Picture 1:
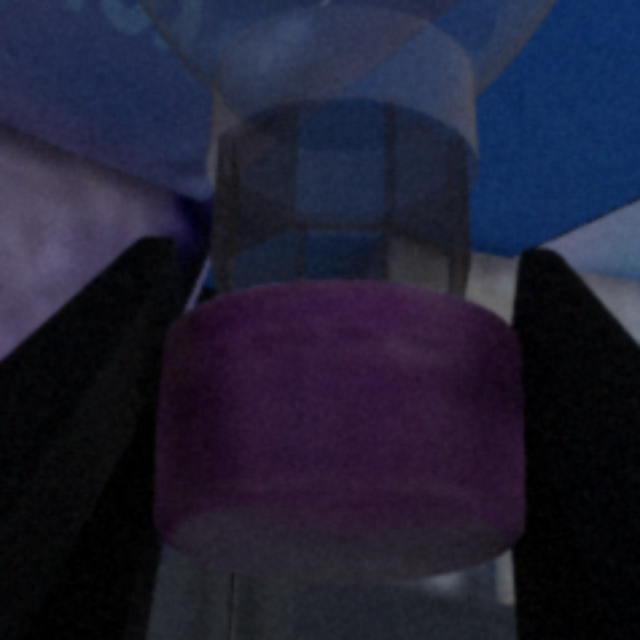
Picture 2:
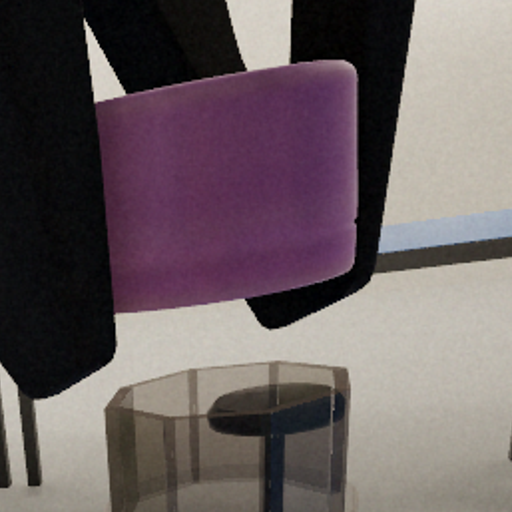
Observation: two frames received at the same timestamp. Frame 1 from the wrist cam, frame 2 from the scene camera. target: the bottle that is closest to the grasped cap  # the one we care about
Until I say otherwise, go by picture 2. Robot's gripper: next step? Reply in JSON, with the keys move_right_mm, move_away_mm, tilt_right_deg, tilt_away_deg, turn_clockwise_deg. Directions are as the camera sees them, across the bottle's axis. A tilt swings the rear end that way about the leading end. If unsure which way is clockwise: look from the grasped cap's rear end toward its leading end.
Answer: {"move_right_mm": 3.1, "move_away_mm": -4.1, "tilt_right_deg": 0, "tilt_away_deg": 0, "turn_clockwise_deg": 0}
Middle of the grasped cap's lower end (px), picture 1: (341, 355)
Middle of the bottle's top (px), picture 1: (340, 283)
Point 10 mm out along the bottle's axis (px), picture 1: (339, 383)
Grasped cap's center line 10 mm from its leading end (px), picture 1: (340, 465)
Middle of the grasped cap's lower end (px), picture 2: (191, 287)
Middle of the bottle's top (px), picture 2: (225, 388)
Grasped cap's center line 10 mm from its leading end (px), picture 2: (189, 176)
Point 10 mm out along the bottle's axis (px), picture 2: (224, 282)
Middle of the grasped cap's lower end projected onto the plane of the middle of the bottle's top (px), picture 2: (194, 382)
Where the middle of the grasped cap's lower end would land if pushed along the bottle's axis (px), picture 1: (343, 257)
